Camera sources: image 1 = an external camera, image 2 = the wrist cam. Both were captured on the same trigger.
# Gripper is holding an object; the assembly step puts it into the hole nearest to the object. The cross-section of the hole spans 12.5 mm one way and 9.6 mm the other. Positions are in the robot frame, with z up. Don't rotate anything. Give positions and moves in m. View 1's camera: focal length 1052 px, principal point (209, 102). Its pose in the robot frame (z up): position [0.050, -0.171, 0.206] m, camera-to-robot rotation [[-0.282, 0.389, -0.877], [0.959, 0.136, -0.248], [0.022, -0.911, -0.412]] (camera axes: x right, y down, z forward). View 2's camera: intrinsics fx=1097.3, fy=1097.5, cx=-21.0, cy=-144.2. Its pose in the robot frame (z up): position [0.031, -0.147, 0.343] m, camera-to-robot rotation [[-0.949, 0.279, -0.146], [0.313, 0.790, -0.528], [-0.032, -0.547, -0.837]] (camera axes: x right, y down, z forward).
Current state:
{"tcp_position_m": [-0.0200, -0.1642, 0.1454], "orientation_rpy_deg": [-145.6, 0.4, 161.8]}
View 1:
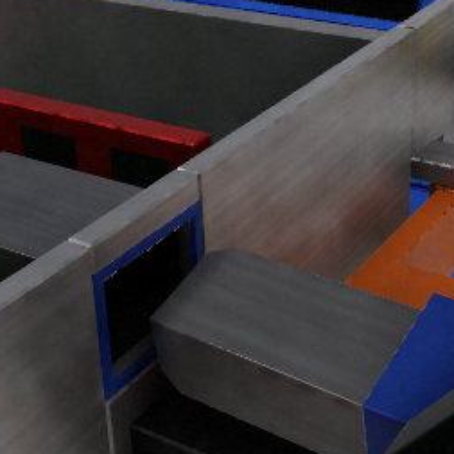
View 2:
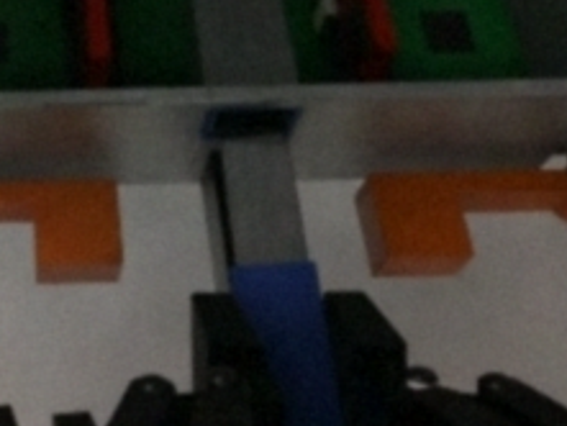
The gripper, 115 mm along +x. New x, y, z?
[0.0950, -0.1642, 0.1454]

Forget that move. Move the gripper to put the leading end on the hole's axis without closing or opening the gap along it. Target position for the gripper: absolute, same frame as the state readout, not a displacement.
[-0.0199, -0.1643, 0.1458]
